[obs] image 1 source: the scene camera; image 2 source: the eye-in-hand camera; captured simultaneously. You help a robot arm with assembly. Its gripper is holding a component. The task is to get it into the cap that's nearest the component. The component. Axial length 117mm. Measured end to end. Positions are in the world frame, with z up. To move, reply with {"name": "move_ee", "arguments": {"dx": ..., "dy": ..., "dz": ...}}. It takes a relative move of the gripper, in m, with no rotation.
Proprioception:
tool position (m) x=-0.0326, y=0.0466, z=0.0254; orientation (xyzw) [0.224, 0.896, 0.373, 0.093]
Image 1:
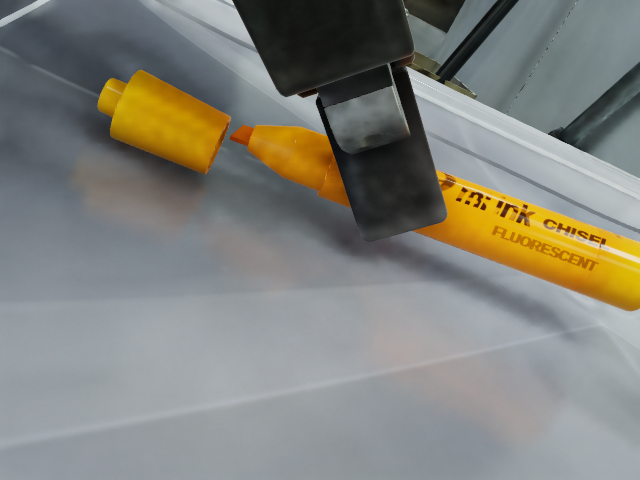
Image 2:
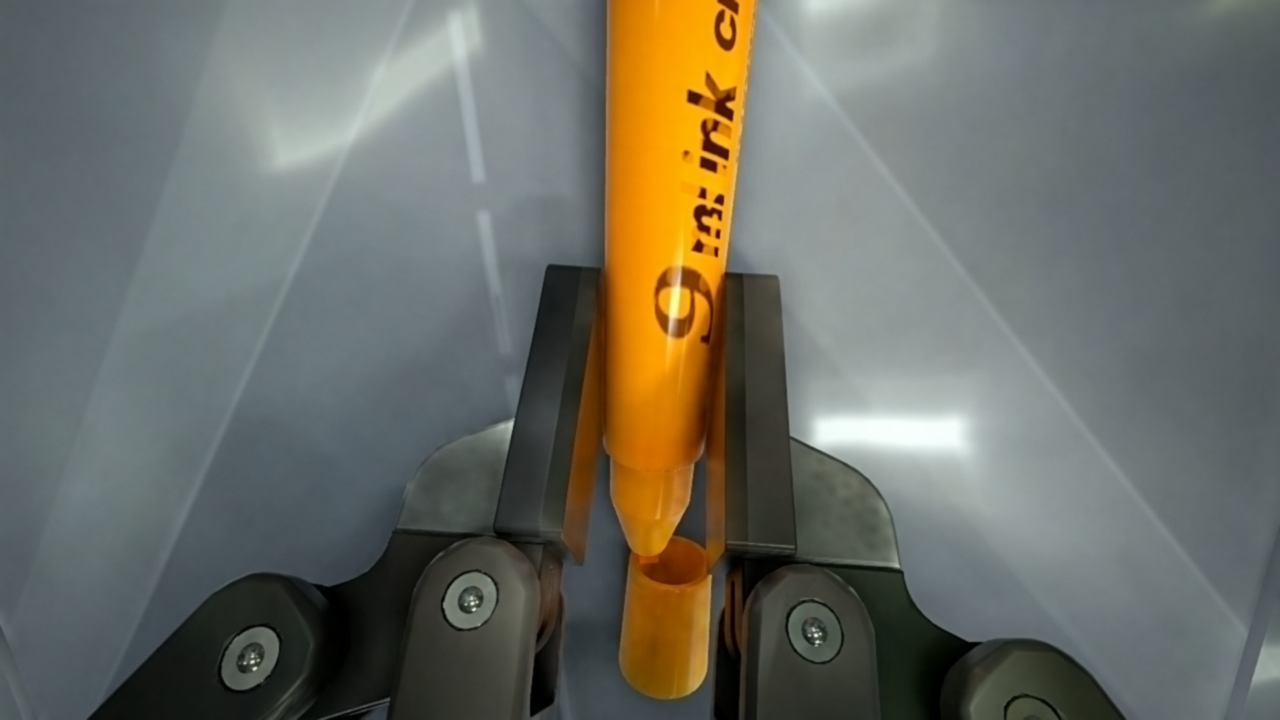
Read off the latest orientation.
[0.224, 0.896, 0.373, 0.093]
